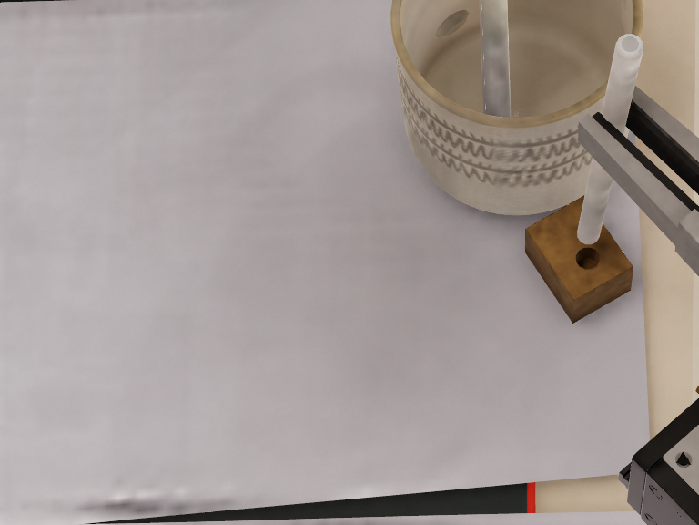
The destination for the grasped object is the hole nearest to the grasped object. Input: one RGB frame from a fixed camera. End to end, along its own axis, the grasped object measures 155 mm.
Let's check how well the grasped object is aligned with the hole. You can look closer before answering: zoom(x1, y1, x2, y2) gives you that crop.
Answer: zoom(530, 200, 630, 300)
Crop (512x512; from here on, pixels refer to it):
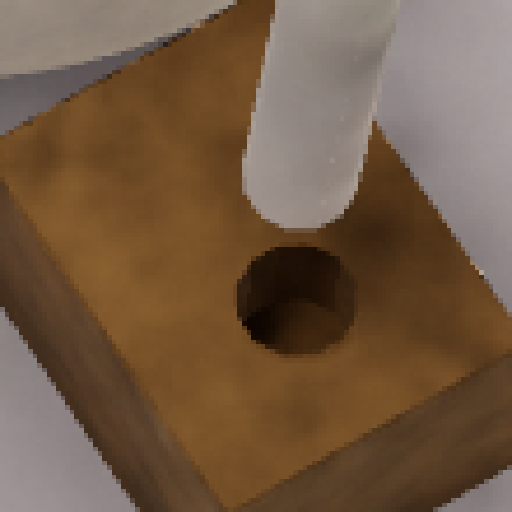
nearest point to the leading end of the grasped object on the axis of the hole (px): (302, 220)
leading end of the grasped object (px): (298, 184)
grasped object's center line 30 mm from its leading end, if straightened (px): (310, 4)

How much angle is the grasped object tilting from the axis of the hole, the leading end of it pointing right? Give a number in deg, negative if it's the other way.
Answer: -3

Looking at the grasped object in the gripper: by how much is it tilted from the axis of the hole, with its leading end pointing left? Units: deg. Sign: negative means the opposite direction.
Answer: 3

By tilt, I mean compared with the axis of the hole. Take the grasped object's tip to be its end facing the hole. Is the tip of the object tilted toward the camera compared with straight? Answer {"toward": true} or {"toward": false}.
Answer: {"toward": false}

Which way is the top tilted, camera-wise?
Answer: Toward the camera.

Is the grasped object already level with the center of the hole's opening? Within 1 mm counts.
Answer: no
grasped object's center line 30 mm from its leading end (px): (333, 25)
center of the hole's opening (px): (296, 300)
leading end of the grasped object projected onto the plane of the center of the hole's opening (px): (292, 264)

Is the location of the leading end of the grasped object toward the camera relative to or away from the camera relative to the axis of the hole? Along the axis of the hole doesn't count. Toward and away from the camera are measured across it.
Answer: away

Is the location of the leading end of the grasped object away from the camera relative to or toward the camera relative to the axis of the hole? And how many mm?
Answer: away, 2.7 mm
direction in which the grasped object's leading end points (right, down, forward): [0.03, 0.34, 0.94]
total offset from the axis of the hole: 2.7 mm
